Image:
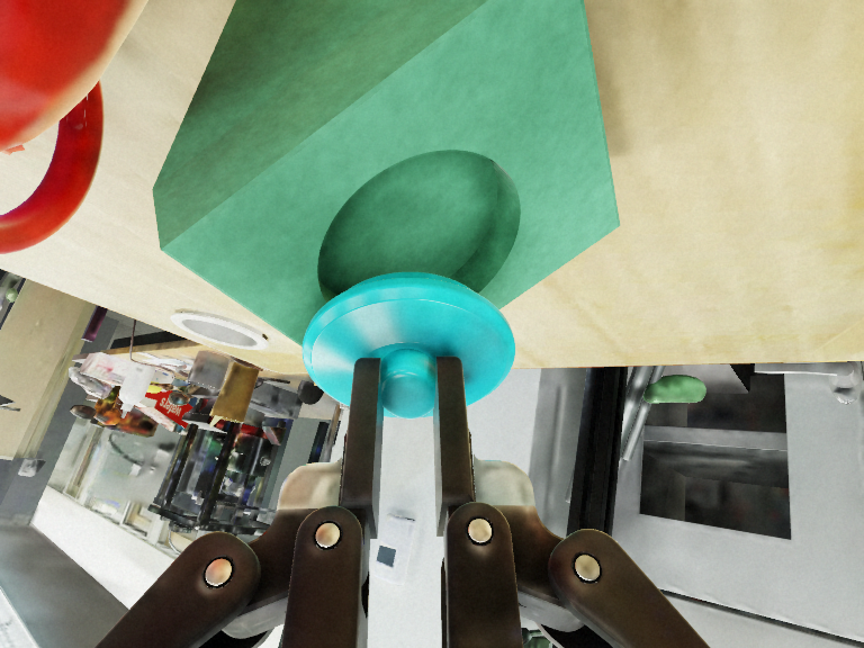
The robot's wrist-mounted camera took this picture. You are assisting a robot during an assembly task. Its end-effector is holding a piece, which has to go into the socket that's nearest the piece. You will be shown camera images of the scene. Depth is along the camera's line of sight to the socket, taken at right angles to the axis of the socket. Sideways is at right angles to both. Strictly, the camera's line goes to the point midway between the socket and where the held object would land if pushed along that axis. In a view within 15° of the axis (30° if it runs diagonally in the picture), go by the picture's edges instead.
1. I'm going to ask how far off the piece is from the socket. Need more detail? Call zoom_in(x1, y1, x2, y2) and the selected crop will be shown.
zoom_in(180, 50, 710, 580)
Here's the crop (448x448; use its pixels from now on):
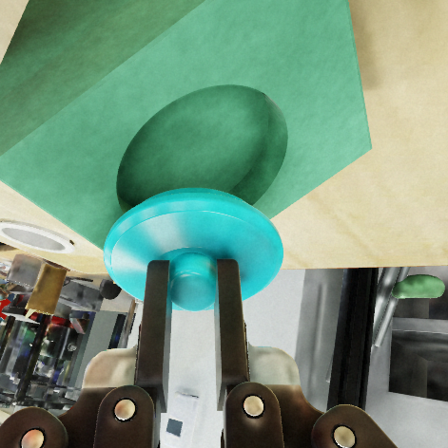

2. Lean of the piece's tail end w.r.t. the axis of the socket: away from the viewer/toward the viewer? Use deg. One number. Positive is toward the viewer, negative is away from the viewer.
10

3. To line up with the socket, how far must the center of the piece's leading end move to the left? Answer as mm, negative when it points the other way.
-15.3

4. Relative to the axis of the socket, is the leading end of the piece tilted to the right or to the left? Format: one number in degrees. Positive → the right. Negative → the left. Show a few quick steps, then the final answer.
Leading end at x=194, y=239
20 mm back along its center line: x=193, y=288
If it were straight, that would be at x=220, y=284
The difference has a component of 24.2 px to the left
At about 3.28 px/mm, that's 24.2 / 3.28 = 7.4 mm
Its tail end leans asin(7.4 / 20) = 22° that way, so its leading end points to the right
So: 22

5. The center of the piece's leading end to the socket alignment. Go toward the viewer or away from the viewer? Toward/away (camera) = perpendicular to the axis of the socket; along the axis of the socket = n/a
Toward
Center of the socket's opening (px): x=207, y=171
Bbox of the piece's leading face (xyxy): [122, 186, 266, 280]
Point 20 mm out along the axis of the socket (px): x=235, y=211
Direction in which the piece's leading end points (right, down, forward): [-0.01, -0.74, 0.68]
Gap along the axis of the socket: 10.1 mm
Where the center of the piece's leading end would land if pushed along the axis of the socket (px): x=183, y=219
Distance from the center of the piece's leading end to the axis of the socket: 20.6 mm
